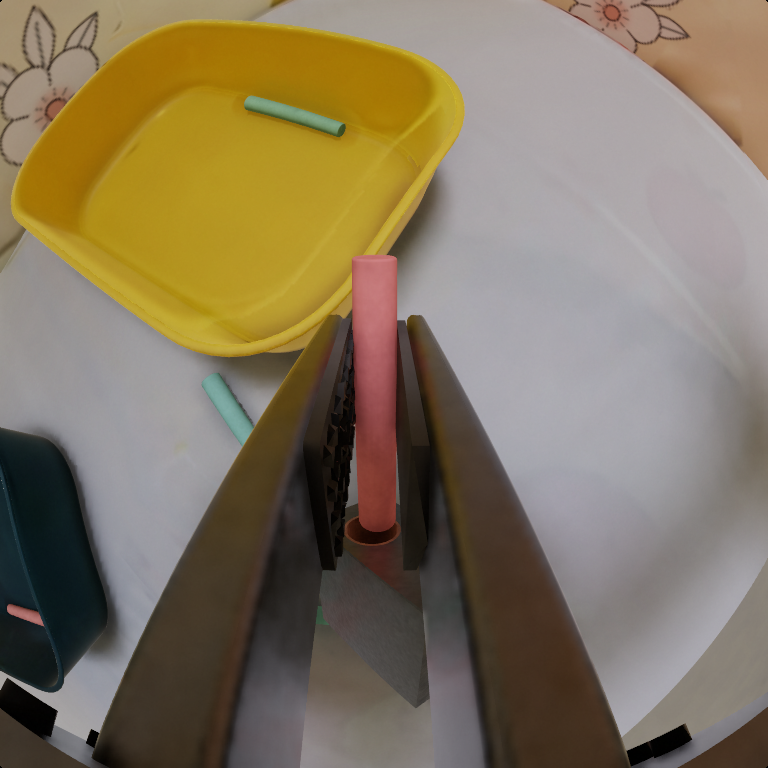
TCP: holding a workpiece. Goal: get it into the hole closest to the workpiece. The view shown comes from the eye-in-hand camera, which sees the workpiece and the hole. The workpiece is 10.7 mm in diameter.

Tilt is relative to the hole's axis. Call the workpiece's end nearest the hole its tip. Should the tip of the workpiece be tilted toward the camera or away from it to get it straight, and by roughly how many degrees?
Toward the camera, 14°
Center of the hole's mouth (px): (372, 528)
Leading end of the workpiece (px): (377, 519)
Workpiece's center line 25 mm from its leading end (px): (376, 452)
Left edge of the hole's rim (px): (346, 528)
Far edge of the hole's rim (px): (372, 515)
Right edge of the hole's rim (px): (397, 528)
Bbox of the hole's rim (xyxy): [346, 515, 397, 544]
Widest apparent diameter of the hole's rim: 52 px
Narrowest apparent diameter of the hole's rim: 29 px
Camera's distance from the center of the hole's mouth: 11.3 cm
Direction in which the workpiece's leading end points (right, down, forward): [0.00, 0.90, 0.44]
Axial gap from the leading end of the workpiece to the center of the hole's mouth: 3 mm
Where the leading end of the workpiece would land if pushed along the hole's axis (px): (377, 527)
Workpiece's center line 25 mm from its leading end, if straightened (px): (376, 441)
